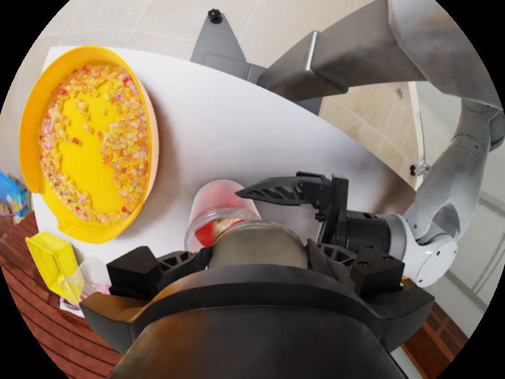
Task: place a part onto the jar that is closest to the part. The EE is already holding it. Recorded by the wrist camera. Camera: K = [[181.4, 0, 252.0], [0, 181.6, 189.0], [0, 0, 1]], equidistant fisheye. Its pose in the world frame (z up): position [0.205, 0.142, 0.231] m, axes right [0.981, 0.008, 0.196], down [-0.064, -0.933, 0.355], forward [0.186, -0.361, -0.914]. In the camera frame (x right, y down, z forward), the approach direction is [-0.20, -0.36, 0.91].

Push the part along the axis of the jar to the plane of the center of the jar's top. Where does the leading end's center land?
(252, 250)

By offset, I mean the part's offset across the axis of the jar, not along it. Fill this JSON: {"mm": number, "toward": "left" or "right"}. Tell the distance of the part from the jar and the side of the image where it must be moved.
{"mm": 22.7, "toward": "left"}

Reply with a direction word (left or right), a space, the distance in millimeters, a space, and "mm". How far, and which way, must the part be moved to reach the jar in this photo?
left 22.7 mm

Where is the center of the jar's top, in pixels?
(228, 253)

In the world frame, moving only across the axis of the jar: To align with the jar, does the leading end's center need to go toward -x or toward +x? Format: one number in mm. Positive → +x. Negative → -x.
-22.9

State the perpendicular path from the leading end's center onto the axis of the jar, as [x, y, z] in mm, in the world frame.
[-22.9, -0.2, 0.0]

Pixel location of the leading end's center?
(257, 264)

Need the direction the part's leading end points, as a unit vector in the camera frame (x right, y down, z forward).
[0.02, -0.21, 0.98]

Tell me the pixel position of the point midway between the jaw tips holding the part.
(257, 246)

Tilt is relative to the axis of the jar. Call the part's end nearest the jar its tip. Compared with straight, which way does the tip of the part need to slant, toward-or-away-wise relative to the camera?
Toward the camera

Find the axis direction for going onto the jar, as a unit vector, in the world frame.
[0.00, 0.00, -1.00]

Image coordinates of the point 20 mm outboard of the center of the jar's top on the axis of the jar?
(230, 268)

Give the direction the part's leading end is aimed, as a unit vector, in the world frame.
[0.22, -0.16, -0.96]

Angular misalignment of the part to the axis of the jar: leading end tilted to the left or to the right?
Right
